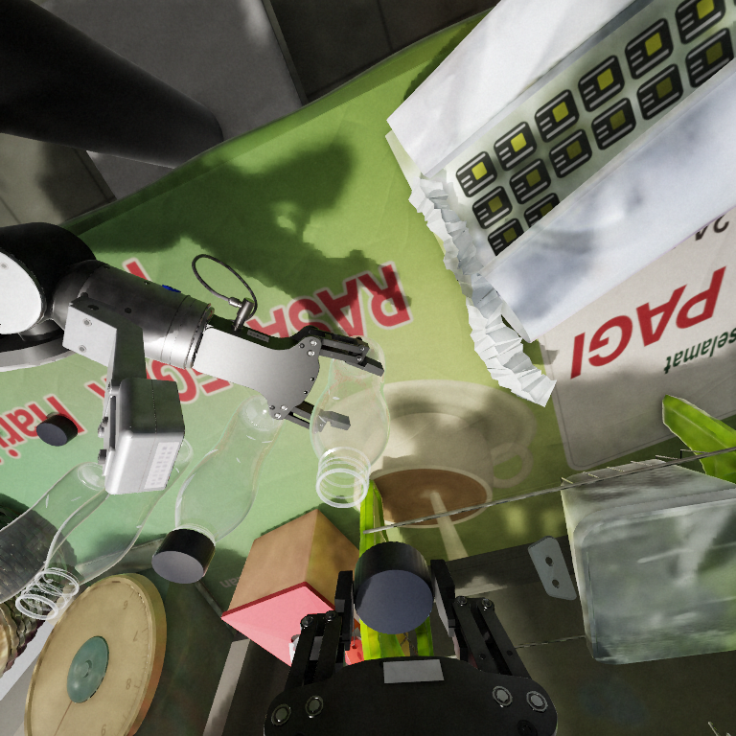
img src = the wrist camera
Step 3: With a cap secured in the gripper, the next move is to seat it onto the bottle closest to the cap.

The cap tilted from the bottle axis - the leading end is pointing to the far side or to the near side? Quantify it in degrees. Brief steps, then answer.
If it were straight, the cap would be seen about 57° from end-on
It's seen about 44° from end-on
Its tail end leans 57 - 44 = 13° to the near side, so its leading end points to the far side
Answer: far side, 13 deg
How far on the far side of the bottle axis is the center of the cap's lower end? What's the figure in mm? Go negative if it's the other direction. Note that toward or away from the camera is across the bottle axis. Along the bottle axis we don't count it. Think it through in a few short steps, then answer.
Leading end at (391, 573), bottle at (341, 490)
Gap along the axis ≈ 42.4 mm
Pushed straight on, it lands at (388, 509)
Its miss has a component of 17.8 px to the far side
Scale that way ≈ 1.12 px/mm
Offset = 17.8 / 1.12 = 15.9 mm
Answer: 15.9
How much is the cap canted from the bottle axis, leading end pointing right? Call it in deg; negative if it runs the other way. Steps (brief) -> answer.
Leading end at (391, 573)
10 mm back along its center line: (392, 589)
If it were straight, that would be at (392, 592)
The difference has a component of 0.6 px right
At about 1.94 px/mm, that's 0.6 / 1.94 = 0.3 mm
Its tail end leans asin(0.3 / 10) = 2° that way, so its leading end points left
Answer: -2
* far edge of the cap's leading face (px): (389, 604)
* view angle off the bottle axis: 46 deg
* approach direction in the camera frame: [0.02, -0.43, 0.90]
